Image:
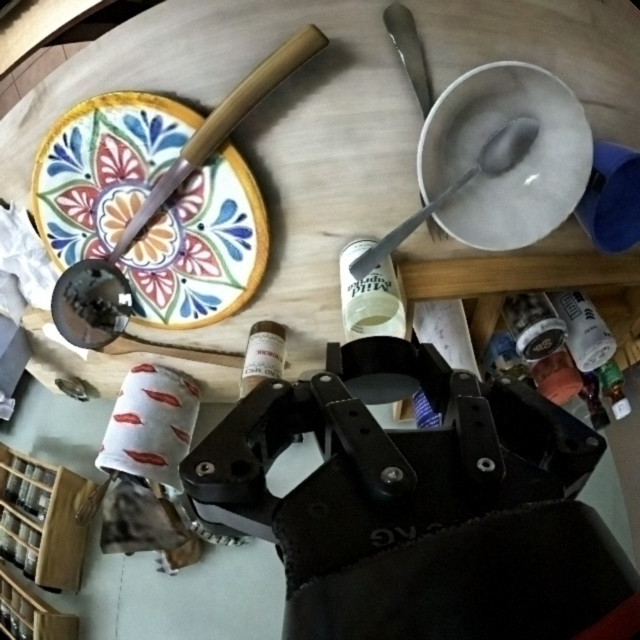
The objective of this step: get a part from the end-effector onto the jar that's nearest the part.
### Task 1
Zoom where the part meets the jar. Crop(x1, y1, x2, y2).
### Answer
crop(240, 190, 490, 440)
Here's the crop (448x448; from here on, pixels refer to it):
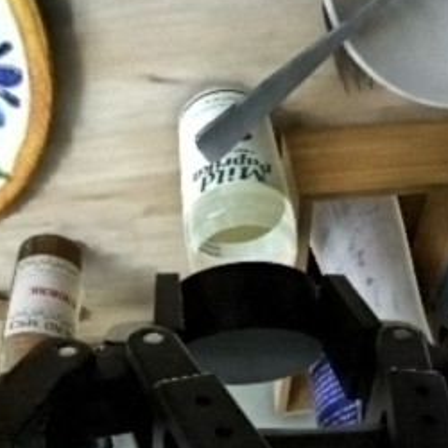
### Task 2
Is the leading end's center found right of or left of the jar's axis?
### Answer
left
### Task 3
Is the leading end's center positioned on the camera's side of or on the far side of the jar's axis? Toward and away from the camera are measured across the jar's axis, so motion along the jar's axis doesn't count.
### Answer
camera's side
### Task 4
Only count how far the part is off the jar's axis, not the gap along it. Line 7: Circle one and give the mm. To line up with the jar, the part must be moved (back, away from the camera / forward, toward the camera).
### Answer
Back, away from the camera, 24.9 mm
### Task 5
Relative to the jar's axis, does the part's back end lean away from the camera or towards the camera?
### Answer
away
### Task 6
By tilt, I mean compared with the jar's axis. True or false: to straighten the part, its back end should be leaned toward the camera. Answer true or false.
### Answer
true
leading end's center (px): (242, 300)
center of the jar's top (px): (243, 259)
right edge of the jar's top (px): (297, 252)
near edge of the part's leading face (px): (237, 261)
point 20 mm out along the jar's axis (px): (249, 300)
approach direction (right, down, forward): [0.02, -0.74, 0.67]
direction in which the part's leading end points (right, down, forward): [0.02, -0.82, 0.57]
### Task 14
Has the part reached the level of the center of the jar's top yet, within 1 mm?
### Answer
no
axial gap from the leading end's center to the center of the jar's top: 37.0 mm
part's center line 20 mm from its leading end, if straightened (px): (248, 353)
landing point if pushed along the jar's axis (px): (232, 218)
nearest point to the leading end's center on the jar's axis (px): (253, 338)
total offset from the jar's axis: 25.0 mm
